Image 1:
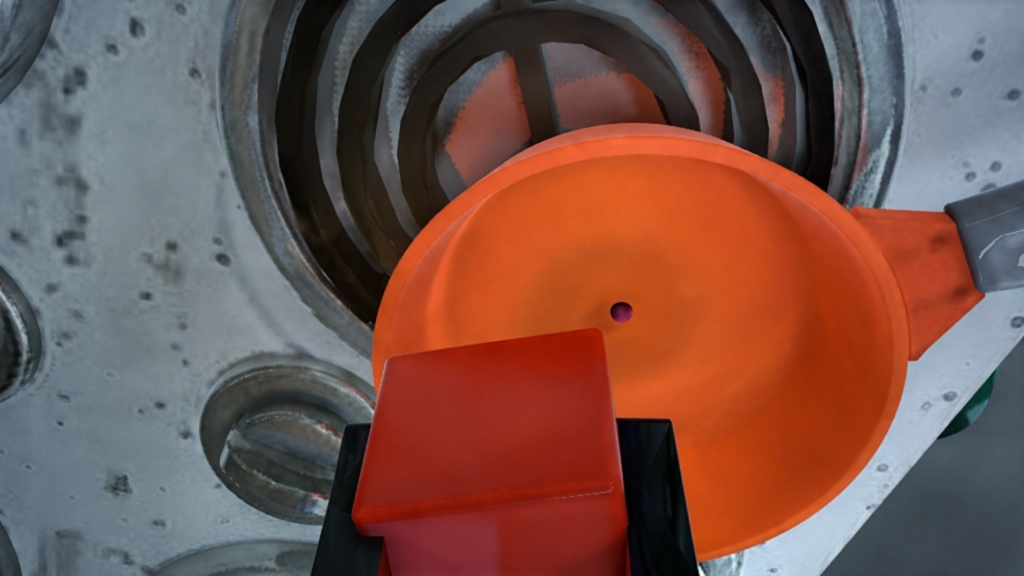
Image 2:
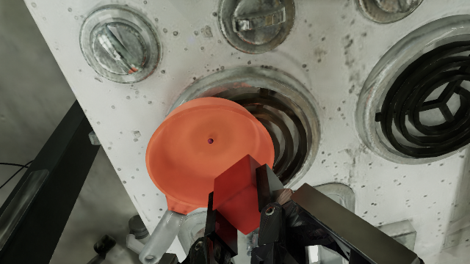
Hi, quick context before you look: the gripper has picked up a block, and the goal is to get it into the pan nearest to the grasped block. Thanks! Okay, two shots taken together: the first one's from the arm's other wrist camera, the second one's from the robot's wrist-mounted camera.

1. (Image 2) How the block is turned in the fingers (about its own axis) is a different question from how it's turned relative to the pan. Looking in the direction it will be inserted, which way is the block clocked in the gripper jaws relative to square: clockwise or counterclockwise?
Counterclockwise

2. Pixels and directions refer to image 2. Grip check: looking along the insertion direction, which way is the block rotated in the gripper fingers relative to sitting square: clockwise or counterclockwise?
Counterclockwise

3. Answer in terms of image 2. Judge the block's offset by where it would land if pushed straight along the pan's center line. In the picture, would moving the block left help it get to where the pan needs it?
Yes

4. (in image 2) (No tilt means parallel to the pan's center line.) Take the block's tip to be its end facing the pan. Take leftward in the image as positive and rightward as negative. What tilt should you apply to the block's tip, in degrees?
5°

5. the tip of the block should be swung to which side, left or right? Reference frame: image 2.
left
